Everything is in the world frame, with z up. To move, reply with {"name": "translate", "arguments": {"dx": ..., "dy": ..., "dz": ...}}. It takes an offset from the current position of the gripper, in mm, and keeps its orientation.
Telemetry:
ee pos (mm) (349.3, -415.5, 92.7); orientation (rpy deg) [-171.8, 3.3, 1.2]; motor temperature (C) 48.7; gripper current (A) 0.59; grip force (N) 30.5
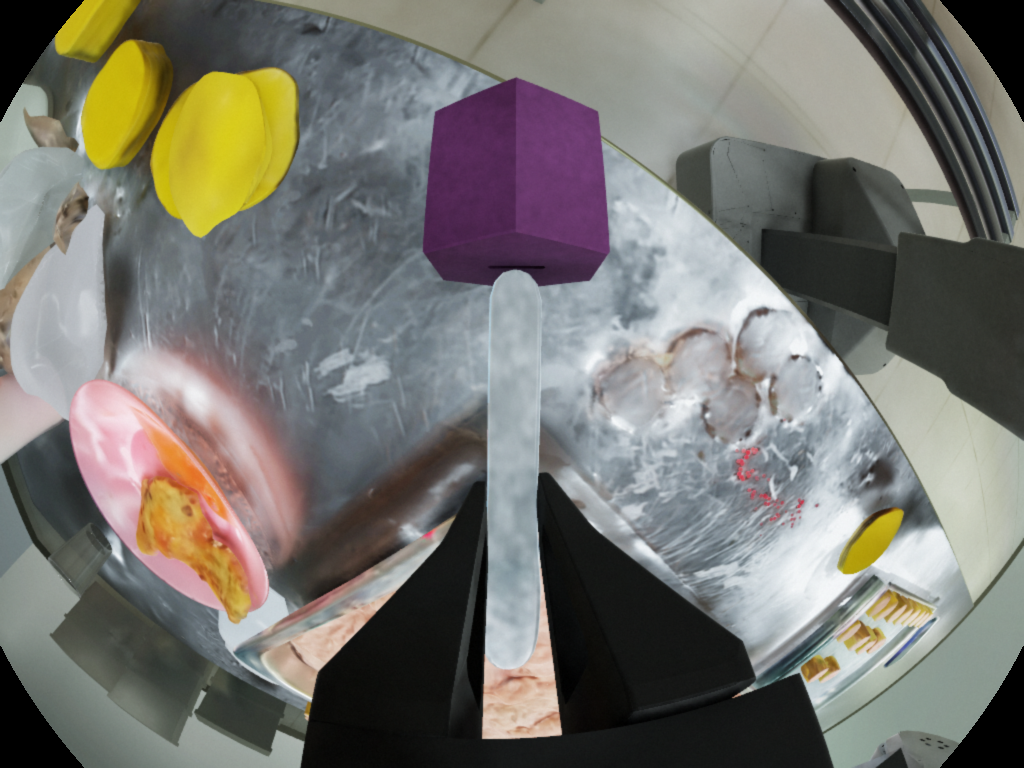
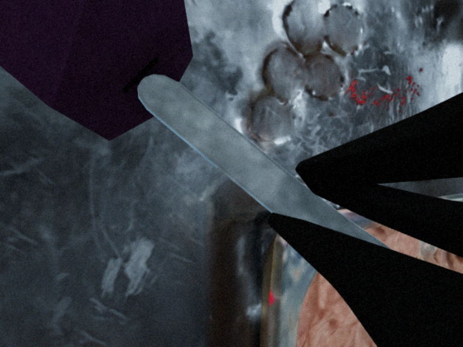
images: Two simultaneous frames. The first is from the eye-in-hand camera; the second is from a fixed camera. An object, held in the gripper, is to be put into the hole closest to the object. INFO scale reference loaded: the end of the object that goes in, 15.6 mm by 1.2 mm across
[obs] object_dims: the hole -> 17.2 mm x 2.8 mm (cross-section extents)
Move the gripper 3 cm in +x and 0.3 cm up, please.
{"name": "translate", "arguments": {"dx": 30.0, "dy": 0.0, "dz": 3.0}}
